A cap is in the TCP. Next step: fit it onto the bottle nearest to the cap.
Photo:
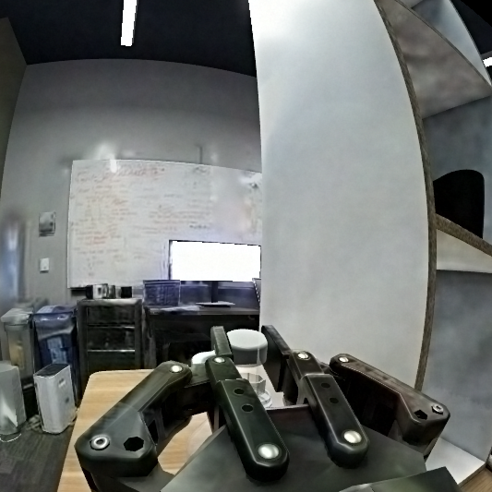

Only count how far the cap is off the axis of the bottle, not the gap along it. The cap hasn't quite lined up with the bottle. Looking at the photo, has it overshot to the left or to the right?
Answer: It has overshot to the left.

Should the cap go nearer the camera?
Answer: Yes

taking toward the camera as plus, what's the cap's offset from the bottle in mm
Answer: -11.3 mm

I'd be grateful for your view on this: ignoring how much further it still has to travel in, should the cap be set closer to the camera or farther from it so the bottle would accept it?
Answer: closer

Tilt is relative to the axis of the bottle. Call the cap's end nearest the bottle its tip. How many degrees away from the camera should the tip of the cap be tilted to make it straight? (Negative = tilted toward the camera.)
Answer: -15°

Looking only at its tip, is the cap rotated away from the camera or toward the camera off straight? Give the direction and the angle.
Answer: Away from the camera, 15°

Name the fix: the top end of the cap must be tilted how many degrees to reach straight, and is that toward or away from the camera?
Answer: 15 degrees away from the camera
